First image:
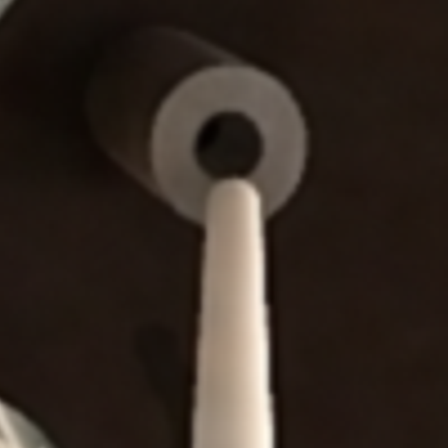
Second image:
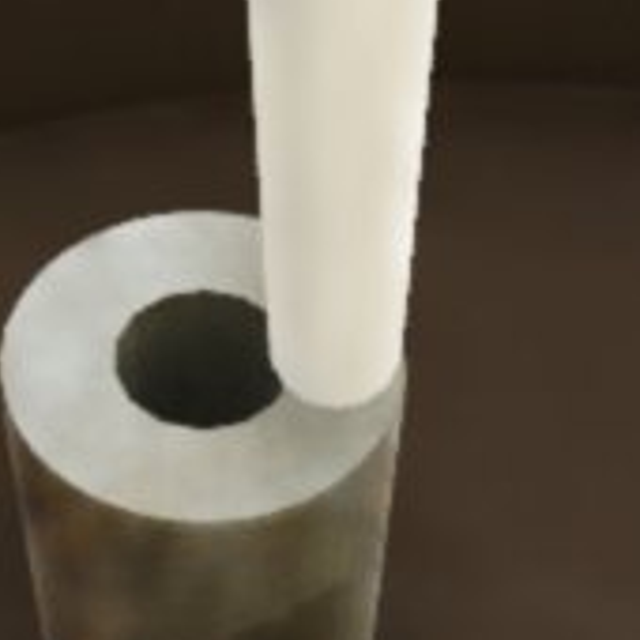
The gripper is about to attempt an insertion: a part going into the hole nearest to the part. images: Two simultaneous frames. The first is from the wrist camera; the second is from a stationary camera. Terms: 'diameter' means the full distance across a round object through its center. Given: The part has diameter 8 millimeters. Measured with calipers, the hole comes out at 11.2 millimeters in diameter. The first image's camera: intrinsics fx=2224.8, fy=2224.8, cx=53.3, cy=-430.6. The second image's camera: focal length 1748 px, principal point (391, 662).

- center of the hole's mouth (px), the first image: (228, 146)
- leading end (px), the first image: (233, 204)
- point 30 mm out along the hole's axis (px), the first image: (284, 183)
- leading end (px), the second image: (335, 347)
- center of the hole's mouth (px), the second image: (203, 358)
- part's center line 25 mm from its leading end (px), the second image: (339, 113)
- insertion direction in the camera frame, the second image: [-0.08, 0.51, 0.86]
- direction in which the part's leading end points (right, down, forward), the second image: [-0.04, 0.26, 0.96]
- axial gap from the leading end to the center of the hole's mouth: 3.2 mm
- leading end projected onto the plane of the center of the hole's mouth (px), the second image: (332, 381)
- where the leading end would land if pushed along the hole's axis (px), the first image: (228, 200)
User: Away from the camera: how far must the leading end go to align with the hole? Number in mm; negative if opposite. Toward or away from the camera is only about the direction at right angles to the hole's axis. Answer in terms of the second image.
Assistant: 1.5
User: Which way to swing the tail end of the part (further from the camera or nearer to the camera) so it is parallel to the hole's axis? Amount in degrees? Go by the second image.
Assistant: further, 15 deg
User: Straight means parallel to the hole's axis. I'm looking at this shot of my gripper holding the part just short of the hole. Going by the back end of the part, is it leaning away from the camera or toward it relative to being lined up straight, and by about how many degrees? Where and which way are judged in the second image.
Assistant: Toward the camera, 15°
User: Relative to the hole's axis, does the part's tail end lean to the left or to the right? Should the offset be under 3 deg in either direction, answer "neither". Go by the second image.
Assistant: neither
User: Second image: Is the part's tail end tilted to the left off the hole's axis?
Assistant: yes
